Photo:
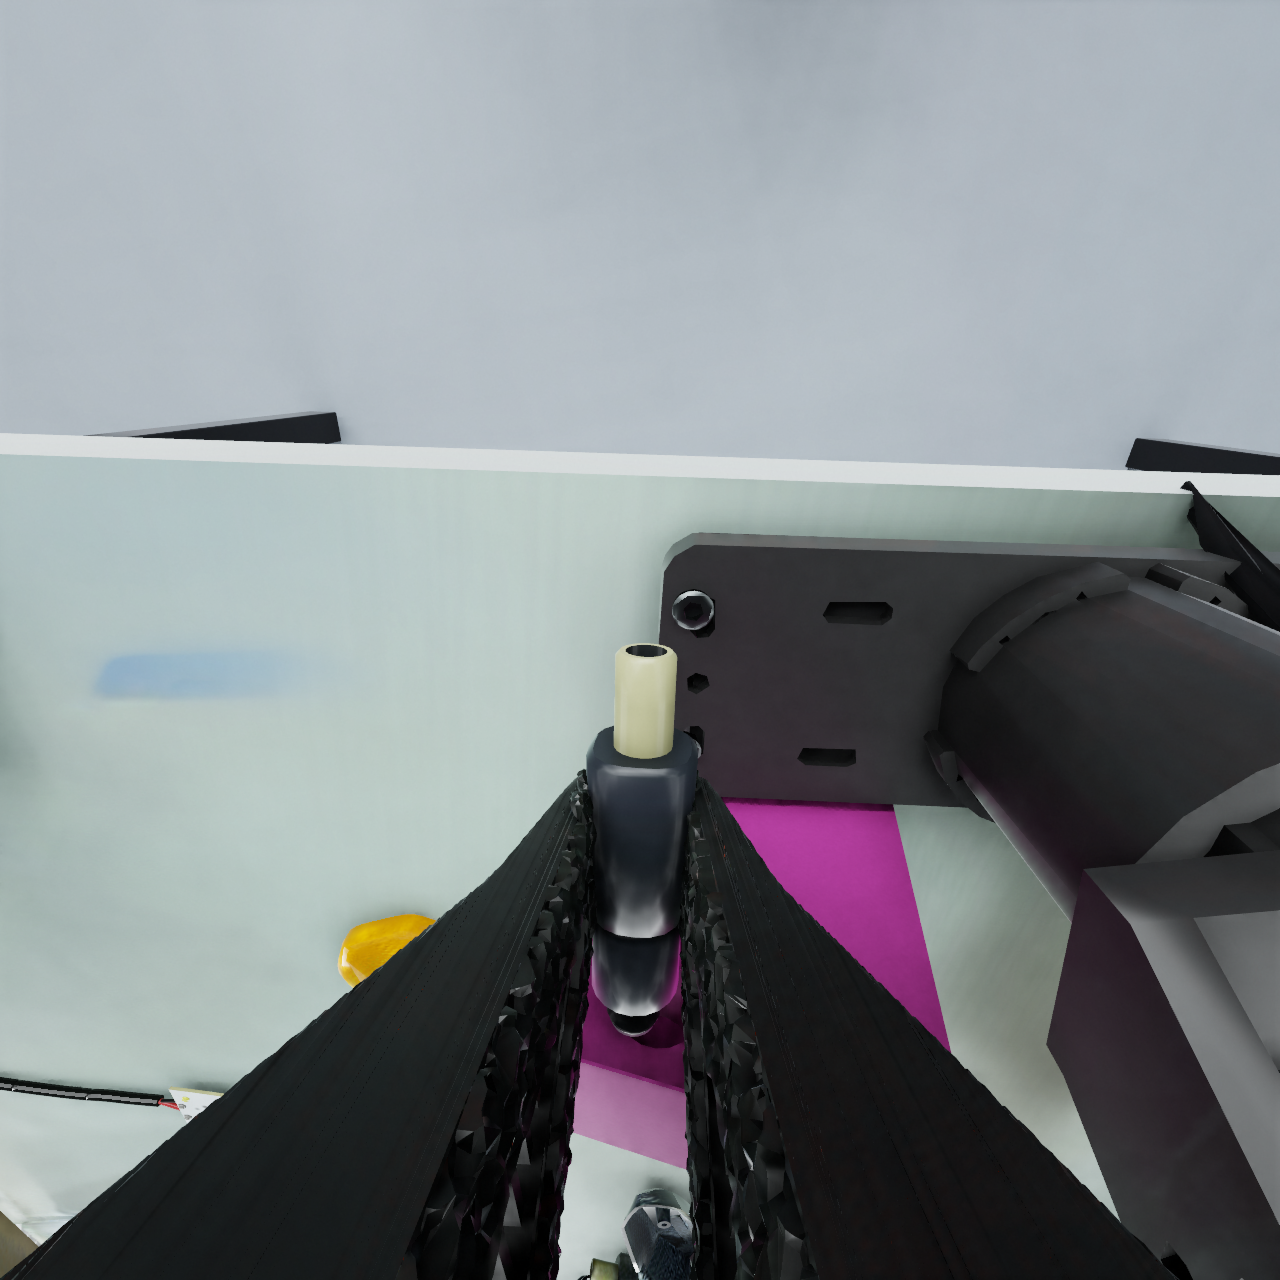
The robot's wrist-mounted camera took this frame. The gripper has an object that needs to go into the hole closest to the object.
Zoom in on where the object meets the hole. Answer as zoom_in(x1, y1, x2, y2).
zoom_in(420, 720, 880, 1180)
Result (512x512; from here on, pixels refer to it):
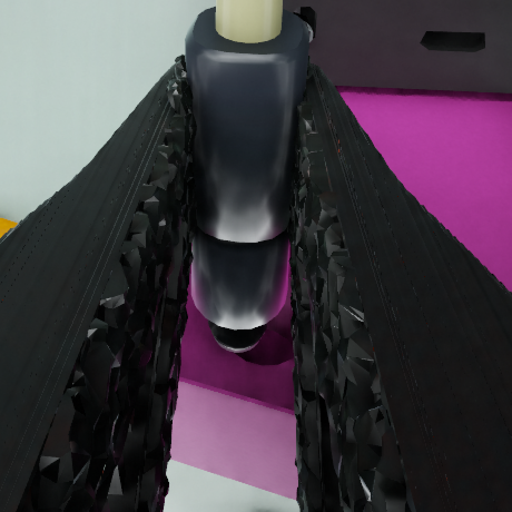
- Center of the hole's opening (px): (264, 314)
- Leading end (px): (237, 329)
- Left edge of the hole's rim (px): (216, 309)
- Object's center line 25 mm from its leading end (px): (242, 197)
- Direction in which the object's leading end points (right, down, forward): [-0.03, 0.96, 0.27]
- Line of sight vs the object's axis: 41°
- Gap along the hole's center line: 2.7 mm
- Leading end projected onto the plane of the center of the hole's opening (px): (236, 339)

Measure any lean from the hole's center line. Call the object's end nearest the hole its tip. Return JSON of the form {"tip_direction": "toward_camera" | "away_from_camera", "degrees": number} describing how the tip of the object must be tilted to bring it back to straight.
{"tip_direction": "away_from_camera", "degrees": 9}

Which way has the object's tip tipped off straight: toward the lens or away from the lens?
Toward the lens, by 9°.

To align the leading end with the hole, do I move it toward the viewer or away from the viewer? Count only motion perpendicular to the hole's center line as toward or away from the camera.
Away

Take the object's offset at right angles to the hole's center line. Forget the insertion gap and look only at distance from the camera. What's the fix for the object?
Move it away from the camera.

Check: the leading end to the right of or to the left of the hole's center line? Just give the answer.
Left
